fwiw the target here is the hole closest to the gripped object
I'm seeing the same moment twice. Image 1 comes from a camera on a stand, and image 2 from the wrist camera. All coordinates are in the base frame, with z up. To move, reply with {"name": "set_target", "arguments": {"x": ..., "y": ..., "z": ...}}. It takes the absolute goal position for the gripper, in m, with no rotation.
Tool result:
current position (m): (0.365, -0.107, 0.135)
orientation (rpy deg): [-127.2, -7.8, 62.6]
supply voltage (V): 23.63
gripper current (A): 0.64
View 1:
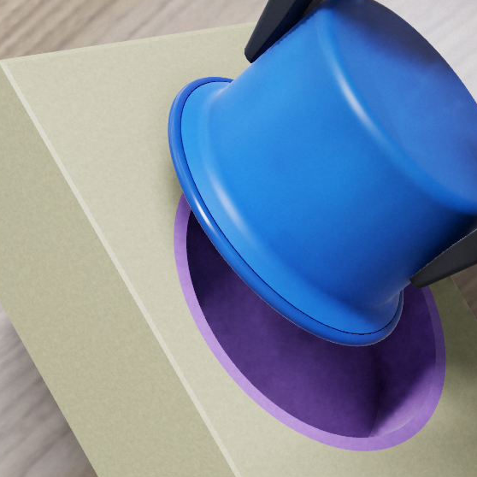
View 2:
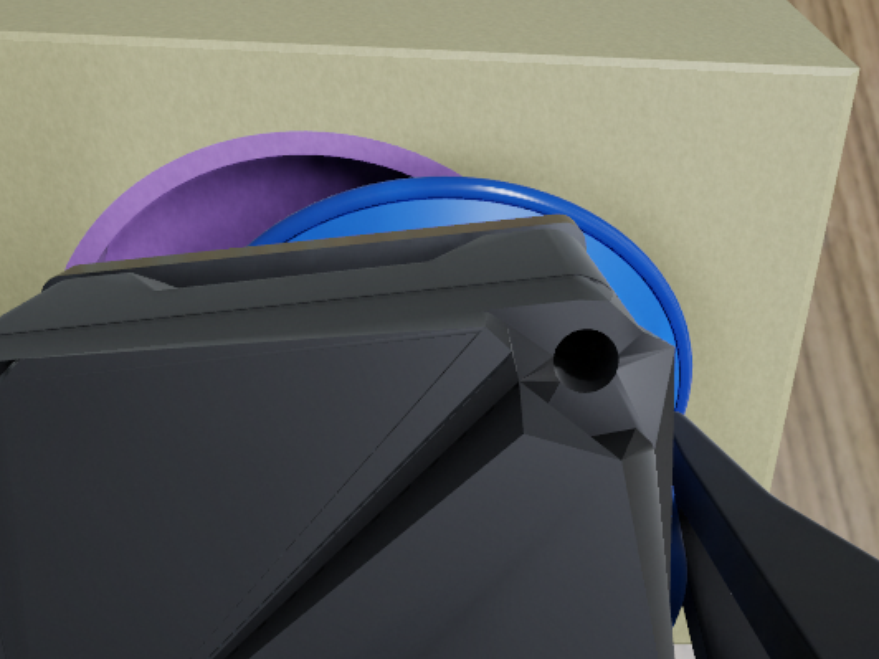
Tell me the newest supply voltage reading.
23.63 V
